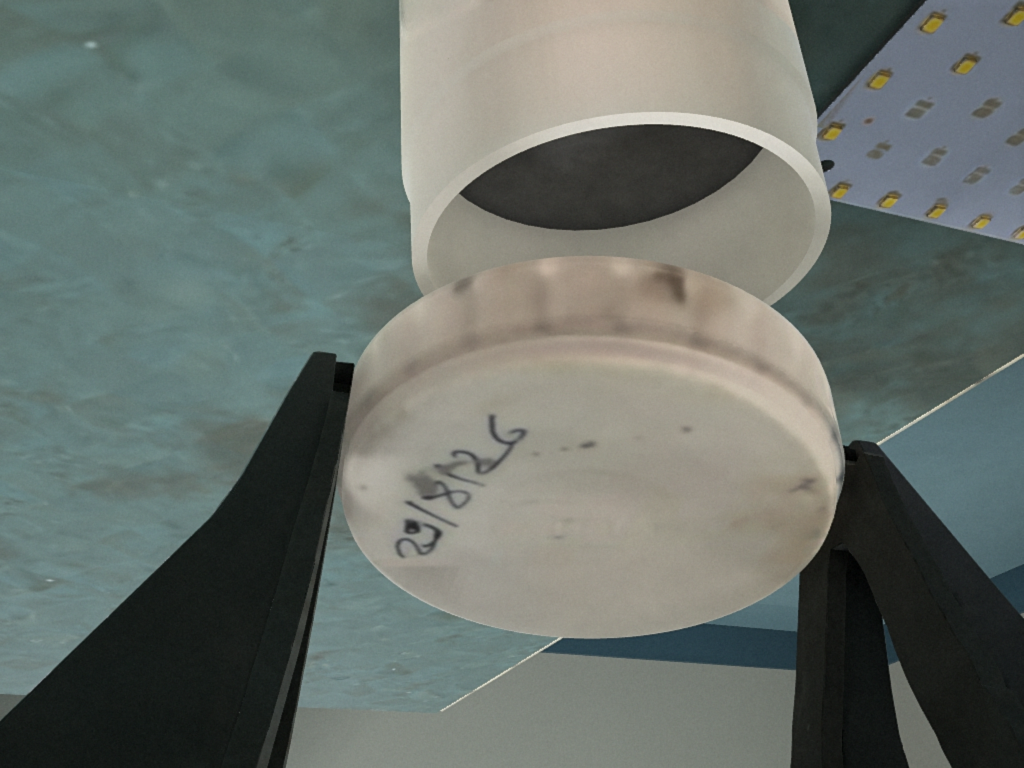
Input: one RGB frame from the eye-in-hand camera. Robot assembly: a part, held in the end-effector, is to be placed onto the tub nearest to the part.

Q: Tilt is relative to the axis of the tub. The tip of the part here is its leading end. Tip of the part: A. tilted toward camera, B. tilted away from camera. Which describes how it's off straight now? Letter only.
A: B

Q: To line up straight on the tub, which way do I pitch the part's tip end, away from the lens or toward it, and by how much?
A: Toward the lens, 12°

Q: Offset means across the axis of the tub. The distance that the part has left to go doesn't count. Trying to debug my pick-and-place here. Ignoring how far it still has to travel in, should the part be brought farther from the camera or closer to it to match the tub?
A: Closer

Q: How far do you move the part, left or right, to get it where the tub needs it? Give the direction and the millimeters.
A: 7.0 mm right

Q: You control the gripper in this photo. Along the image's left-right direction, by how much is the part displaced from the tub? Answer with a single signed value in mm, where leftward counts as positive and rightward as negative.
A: +7.0 mm

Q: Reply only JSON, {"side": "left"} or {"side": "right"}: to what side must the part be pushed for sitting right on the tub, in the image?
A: {"side": "right"}

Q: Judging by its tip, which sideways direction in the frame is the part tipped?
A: Right

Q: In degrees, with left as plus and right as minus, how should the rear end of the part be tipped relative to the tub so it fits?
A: -4°

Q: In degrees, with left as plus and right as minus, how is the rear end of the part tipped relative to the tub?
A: +4°
